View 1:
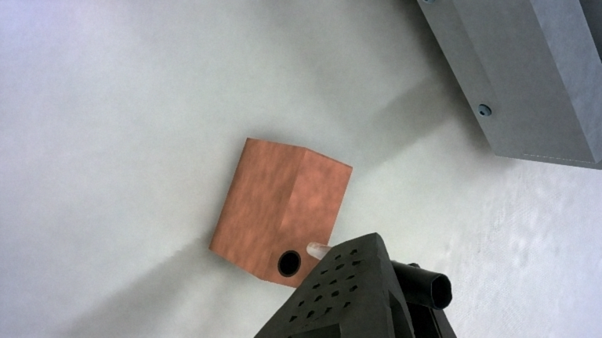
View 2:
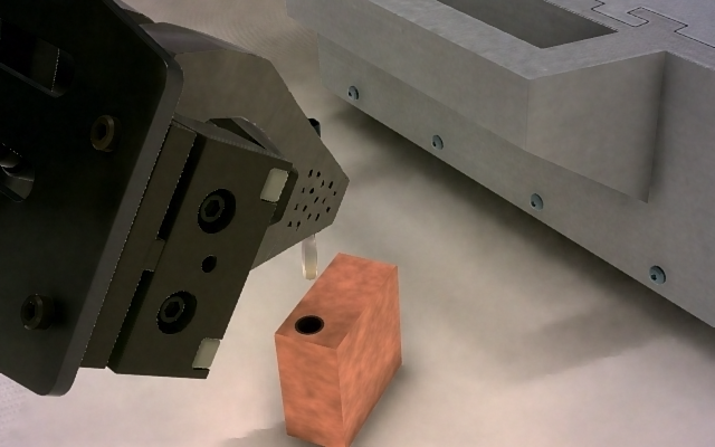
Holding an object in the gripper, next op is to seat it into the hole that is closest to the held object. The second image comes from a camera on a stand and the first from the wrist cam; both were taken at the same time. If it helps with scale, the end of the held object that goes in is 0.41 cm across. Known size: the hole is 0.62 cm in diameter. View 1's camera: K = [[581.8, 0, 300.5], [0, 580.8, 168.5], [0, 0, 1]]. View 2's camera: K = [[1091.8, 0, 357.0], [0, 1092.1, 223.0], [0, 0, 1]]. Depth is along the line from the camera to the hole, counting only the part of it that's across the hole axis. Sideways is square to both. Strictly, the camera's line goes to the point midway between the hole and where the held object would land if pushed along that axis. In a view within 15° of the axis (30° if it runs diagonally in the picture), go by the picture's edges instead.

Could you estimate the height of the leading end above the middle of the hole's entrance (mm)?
10

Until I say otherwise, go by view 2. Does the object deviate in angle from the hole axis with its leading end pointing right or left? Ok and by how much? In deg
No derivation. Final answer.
4° left

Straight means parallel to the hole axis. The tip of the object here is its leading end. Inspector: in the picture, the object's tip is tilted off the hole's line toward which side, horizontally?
Left

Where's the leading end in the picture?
[310, 277]

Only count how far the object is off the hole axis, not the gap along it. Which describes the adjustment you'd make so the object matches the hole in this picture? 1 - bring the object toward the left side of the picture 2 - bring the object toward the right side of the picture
1

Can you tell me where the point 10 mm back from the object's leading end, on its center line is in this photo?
[309, 244]

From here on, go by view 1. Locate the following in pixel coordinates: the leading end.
[310, 248]

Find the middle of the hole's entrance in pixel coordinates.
[289, 263]

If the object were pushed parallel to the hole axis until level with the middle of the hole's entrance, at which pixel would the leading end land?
[290, 239]

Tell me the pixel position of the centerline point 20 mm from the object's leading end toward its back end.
[361, 262]

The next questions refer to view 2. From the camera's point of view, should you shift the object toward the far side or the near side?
The near side

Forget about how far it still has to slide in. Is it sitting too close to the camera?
No

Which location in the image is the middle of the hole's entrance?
[309, 325]

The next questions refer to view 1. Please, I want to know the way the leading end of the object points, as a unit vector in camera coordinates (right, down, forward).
[-0.58, -0.06, 0.81]

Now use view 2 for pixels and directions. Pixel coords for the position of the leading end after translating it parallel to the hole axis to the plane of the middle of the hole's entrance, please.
[313, 308]
